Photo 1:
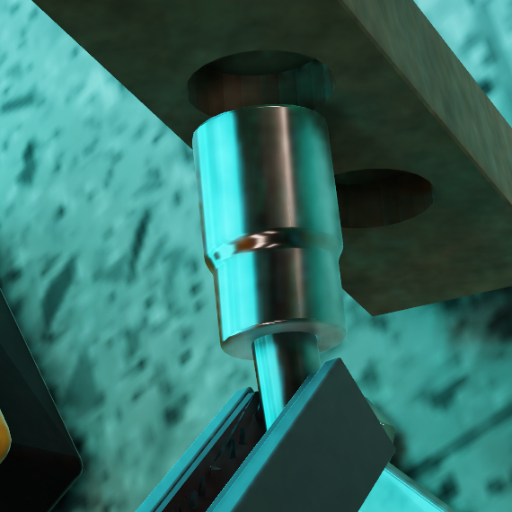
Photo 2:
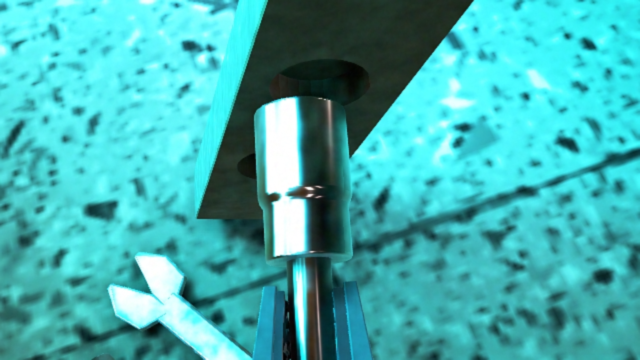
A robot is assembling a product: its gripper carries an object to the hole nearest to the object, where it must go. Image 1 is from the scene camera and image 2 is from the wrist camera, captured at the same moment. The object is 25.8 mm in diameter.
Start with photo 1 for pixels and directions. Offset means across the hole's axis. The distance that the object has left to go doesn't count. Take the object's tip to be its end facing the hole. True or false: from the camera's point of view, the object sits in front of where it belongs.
False
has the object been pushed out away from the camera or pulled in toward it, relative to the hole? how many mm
pushed out away from the camera, 9.2 mm
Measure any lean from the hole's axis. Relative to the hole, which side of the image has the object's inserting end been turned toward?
Left
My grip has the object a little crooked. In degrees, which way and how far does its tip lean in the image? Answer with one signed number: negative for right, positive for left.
2.8°
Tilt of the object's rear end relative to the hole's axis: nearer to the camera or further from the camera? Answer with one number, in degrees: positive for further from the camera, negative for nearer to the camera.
5.2
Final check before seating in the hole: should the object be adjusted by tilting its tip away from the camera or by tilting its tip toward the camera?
It should be adjusted by tilting its tip 5.2° away from the camera.
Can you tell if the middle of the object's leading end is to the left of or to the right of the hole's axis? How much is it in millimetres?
left, 0.7 mm
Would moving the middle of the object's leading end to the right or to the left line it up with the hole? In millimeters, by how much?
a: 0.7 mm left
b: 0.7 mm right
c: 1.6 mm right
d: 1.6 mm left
b
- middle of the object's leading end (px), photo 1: (259, 130)
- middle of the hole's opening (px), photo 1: (260, 87)
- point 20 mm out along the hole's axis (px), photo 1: (266, 182)
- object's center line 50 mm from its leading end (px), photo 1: (289, 383)
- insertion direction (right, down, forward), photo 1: [-0.04, -0.87, 0.49]
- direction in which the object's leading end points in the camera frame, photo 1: [-0.10, -0.91, 0.41]
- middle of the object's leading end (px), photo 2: (299, 113)
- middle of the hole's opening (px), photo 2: (320, 86)
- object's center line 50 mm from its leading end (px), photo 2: (311, 290)
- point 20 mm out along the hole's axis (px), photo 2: (326, 152)
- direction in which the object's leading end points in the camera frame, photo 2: [-0.07, -0.96, 0.27]
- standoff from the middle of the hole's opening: 4.3 mm
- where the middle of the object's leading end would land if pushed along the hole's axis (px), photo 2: (298, 100)
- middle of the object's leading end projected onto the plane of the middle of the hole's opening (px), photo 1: (258, 110)
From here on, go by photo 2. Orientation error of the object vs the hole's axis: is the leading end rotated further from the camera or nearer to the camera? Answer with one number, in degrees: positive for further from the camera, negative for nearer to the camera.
-5.7
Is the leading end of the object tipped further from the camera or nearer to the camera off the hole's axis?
nearer
